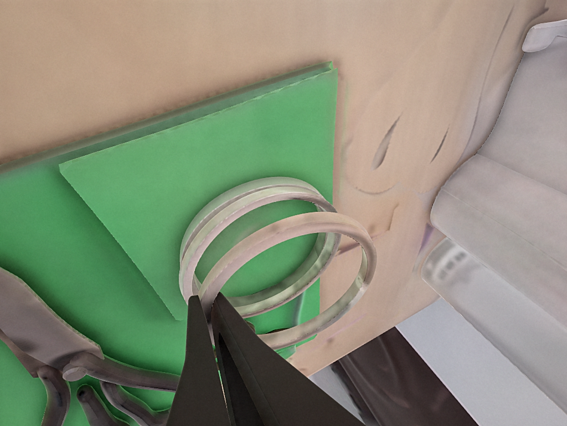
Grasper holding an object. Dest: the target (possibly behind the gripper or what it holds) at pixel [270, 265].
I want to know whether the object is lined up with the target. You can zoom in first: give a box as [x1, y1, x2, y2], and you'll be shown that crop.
[80, 76, 430, 426]
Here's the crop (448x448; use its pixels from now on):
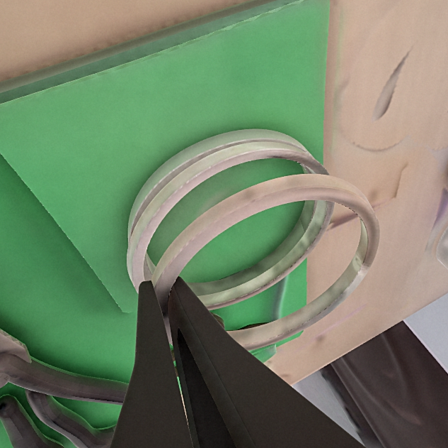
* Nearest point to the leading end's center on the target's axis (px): (263, 274)
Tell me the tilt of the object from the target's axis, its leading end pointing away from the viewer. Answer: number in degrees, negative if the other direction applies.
0
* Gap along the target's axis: 17.3 mm
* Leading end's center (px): (271, 269)
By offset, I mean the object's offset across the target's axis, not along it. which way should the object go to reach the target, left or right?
left
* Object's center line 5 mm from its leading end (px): (276, 280)
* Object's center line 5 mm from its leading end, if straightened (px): (277, 279)
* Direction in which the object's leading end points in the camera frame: [-0.37, -0.60, 0.70]
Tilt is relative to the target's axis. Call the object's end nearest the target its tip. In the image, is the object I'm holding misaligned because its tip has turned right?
Yes
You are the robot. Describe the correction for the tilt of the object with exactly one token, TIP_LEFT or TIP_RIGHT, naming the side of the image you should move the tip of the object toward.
TIP_LEFT
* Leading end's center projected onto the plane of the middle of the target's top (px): (251, 237)
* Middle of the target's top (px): (243, 241)
